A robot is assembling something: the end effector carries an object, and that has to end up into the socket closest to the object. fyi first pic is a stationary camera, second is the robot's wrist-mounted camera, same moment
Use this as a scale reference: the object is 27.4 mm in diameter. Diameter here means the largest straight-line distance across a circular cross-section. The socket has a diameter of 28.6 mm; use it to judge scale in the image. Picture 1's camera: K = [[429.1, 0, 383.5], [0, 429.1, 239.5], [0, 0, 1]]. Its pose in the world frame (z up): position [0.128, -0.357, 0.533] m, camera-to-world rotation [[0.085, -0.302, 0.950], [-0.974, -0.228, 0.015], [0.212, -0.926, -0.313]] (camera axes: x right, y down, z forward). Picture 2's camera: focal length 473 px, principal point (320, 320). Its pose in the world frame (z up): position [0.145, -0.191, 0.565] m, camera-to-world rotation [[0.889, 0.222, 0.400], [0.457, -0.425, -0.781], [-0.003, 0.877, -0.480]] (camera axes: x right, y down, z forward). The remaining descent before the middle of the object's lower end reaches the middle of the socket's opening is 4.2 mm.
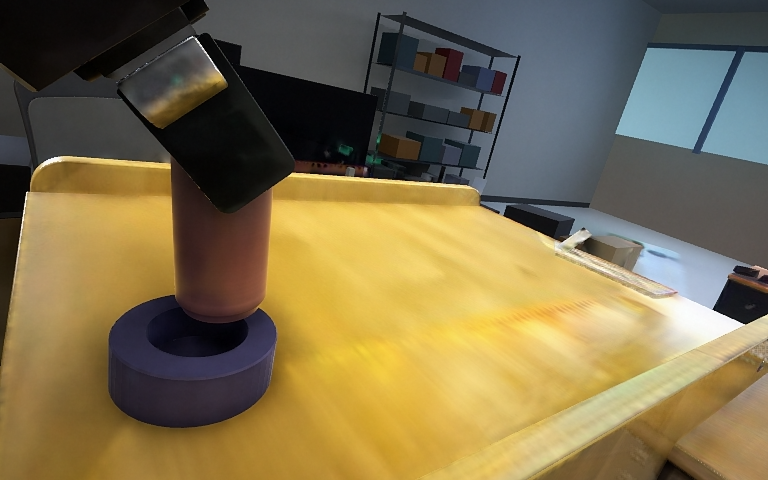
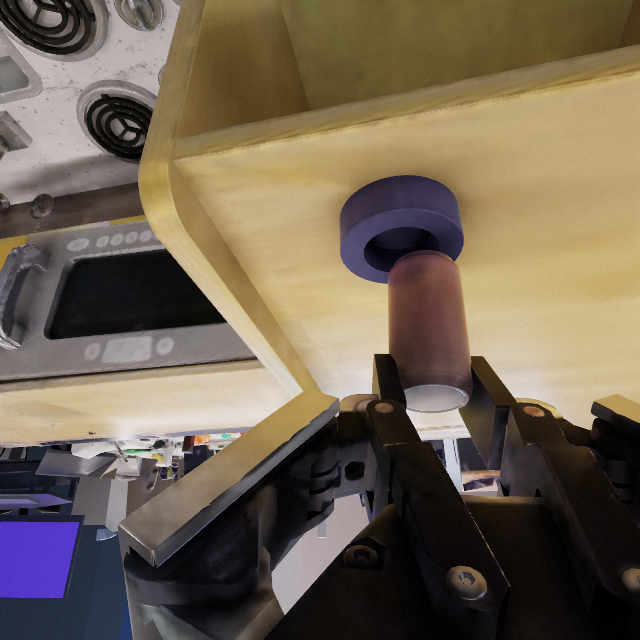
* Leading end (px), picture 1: (222, 301)
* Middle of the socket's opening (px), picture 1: (199, 328)
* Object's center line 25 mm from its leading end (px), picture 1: (223, 231)
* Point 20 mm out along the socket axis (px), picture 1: (204, 269)
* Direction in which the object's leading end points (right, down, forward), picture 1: [-0.17, 0.90, 0.40]
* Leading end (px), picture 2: (423, 270)
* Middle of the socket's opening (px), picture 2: (401, 251)
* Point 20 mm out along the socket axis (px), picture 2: (405, 296)
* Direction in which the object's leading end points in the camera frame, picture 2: [0.07, -0.84, 0.54]
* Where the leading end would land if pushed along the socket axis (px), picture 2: (422, 261)
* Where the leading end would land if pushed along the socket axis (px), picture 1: (220, 312)
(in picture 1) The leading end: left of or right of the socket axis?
Right
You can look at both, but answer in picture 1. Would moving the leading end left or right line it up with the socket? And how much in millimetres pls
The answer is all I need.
Left, 5.8 mm
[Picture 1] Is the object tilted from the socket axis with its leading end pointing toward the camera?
No
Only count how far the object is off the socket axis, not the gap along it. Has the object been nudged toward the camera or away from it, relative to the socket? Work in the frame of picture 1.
Away from it
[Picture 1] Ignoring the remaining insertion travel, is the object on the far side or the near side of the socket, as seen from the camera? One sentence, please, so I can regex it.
It is on the far side.
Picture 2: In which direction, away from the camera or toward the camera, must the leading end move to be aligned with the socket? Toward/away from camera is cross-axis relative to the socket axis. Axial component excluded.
Toward
